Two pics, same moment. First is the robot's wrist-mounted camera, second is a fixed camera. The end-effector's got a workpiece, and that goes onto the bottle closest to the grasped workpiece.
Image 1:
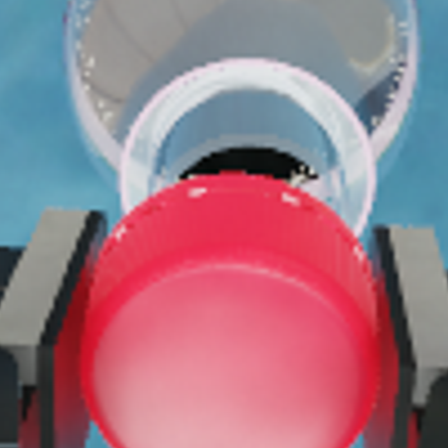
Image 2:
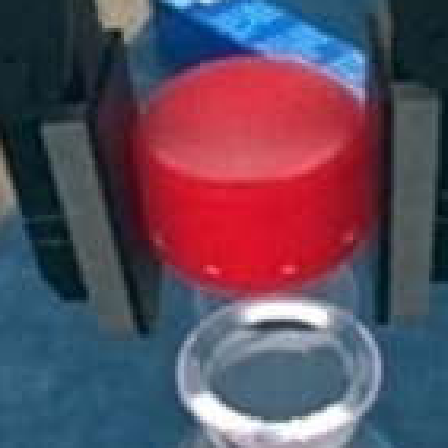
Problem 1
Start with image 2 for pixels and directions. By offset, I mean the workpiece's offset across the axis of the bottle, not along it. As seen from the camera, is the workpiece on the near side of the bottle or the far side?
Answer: near
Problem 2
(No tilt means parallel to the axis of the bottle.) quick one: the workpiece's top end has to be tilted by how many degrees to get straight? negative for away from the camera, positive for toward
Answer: -4°
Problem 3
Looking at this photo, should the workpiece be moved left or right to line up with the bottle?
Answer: It should be moved right.
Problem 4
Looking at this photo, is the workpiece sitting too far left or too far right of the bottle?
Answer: It's sitting too far left.
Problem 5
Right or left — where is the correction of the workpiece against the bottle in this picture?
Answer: Right
